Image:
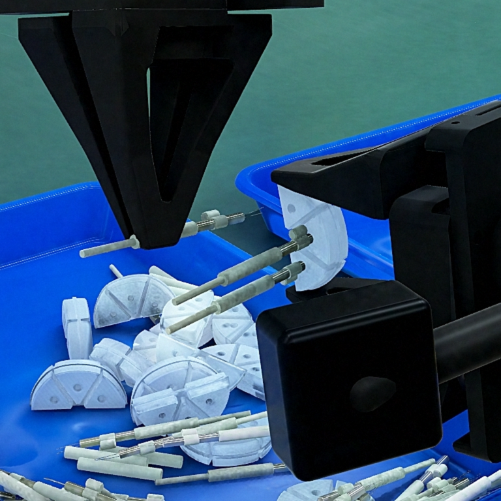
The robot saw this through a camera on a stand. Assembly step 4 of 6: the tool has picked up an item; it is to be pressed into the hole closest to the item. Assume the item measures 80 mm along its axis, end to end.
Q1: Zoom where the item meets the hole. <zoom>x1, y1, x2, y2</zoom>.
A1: <zoom>190, 150, 330, 290</zoom>
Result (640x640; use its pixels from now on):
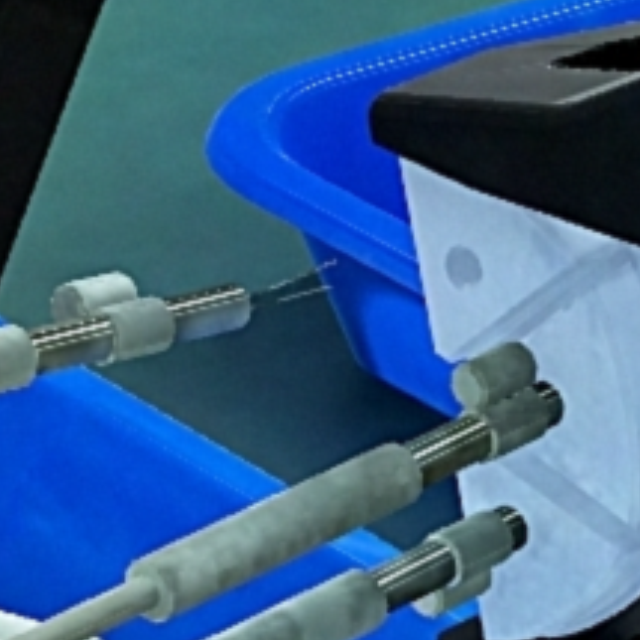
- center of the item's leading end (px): (333, 274)
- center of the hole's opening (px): (466, 268)
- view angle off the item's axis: 45 deg
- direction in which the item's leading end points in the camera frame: [0.69, -0.18, 0.70]
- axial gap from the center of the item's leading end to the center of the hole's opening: 0 mm
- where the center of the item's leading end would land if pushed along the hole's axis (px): (334, 273)
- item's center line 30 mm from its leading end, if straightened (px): (52, 395)
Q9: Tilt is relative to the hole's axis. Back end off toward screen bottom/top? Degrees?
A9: Toward screen top, 7°
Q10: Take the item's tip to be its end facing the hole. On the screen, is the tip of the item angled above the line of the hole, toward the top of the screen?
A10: No
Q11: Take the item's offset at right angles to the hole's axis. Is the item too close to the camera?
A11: No.
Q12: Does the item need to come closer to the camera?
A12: Yes.
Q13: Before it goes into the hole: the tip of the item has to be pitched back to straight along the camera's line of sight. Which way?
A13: Toward the lens
